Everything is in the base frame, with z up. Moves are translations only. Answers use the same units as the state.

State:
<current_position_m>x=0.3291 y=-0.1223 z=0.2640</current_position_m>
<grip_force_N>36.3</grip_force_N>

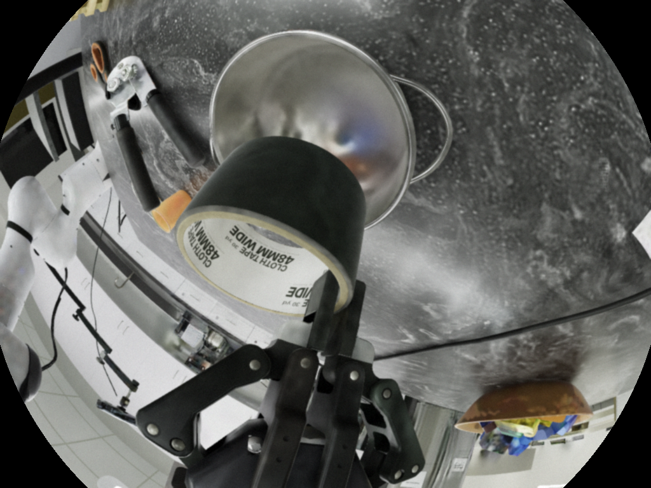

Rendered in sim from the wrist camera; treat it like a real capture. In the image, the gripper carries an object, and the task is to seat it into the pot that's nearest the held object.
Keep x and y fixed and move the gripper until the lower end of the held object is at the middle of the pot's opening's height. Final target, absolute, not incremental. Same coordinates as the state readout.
x=0.3291 y=-0.1223 z=0.2544
